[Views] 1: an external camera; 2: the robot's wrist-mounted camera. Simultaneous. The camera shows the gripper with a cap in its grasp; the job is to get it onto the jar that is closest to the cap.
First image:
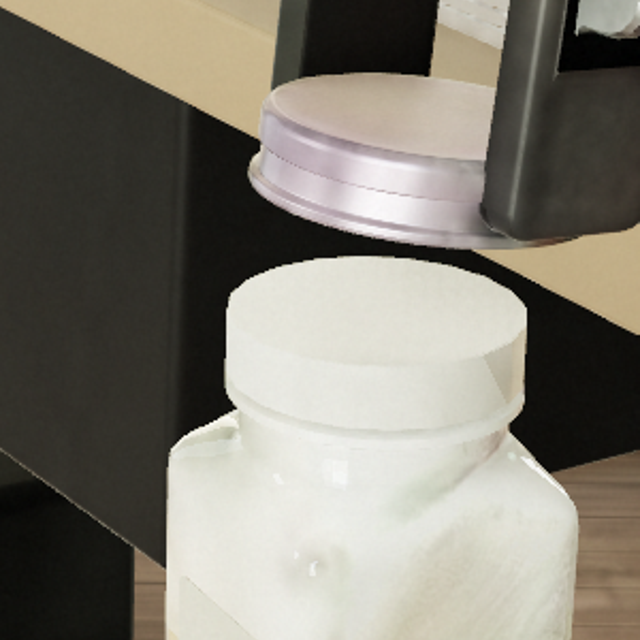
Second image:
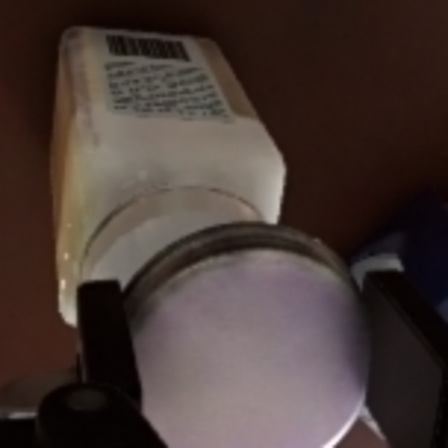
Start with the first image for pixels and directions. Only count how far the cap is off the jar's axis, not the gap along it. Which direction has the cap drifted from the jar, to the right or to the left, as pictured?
It has drifted to the right.
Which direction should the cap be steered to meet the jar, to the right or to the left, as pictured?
It should be steered to the left.
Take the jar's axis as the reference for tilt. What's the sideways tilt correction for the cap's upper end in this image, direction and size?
Left, 4.4°
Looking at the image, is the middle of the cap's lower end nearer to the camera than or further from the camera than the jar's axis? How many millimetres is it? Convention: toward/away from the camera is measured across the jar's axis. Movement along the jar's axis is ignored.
Nearer, 3 mm
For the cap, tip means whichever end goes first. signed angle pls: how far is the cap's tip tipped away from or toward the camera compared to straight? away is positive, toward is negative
-4.1°
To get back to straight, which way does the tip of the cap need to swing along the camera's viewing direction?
Away from the camera
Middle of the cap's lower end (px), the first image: (422,197)
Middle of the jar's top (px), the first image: (376,309)
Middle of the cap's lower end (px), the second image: (237,344)
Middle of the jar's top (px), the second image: (189,306)
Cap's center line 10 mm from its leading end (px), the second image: (248,373)
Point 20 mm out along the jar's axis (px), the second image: (207,369)
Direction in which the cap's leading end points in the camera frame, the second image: [-0.01, -0.33, 0.94]
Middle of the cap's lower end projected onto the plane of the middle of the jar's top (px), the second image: (220,294)
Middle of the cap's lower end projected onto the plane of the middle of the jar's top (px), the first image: (416,319)
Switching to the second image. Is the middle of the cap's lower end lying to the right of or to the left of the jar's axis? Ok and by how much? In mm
Right, 6 mm
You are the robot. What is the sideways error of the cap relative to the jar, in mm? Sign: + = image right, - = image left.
+6 mm
